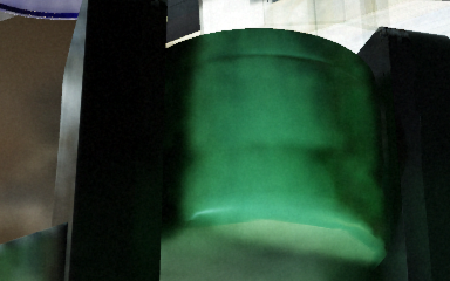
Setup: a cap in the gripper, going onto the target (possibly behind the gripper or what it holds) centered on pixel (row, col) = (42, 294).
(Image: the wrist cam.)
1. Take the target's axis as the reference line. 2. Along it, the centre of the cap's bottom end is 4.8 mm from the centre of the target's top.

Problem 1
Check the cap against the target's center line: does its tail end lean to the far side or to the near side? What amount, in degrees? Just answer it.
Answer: Near side, 20°
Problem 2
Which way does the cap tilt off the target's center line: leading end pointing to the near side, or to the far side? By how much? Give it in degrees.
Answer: Far side, 20°
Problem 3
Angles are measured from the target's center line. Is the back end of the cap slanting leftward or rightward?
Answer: It slants leftward.
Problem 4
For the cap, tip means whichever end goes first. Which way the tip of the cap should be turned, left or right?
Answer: It should be turned to the left.
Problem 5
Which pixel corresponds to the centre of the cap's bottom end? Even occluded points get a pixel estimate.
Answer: (254, 91)
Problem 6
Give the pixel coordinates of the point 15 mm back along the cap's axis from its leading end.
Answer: (257, 229)
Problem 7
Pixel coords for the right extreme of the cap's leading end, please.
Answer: (376, 86)
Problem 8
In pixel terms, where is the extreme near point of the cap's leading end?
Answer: (248, 25)
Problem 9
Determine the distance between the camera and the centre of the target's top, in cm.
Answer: 11.0 cm
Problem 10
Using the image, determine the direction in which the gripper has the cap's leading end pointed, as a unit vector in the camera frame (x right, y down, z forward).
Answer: [-0.02, -0.84, 0.55]
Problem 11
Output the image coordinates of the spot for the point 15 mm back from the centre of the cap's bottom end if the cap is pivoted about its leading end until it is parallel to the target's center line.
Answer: (264, 239)
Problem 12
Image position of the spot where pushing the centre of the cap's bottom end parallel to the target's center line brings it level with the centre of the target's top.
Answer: (251, 45)
